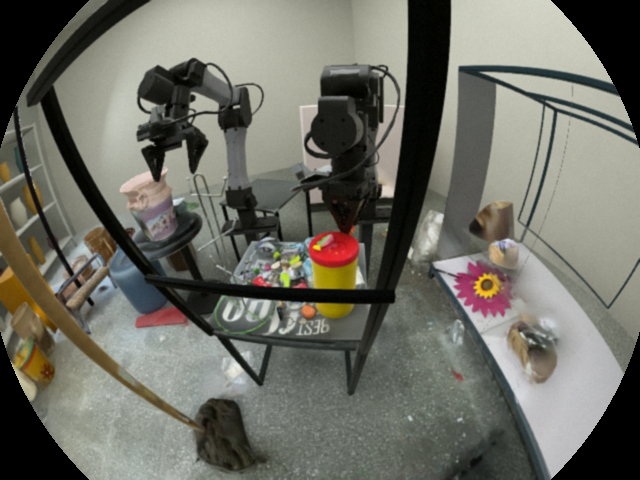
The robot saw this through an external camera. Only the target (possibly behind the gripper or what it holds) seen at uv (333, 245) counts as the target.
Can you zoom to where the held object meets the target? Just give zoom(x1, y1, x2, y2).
zoom(280, 160, 410, 290)
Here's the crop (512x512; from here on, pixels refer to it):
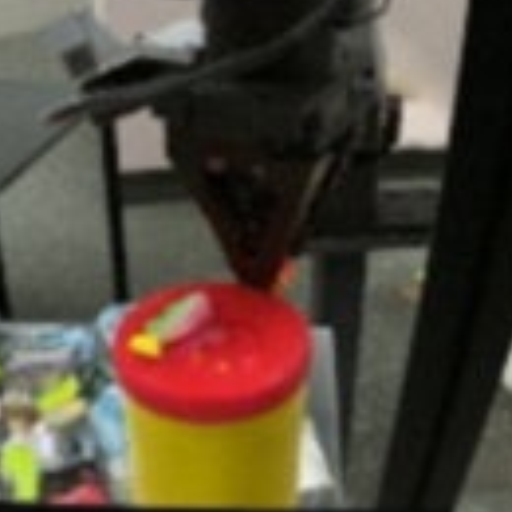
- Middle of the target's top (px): [211, 335]
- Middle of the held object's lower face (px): [266, 275]
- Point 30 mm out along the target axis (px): [210, 277]
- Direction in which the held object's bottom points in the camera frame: [0.05, 0.82, 0.57]
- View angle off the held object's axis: 58 degrees
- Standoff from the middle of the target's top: 3.8 mm
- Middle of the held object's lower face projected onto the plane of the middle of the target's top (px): [266, 282]

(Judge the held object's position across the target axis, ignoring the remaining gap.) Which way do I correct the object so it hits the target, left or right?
left

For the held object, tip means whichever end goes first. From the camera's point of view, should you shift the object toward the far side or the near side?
The near side

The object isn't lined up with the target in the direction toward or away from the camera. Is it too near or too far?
Too far

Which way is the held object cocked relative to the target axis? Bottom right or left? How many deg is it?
0 degrees
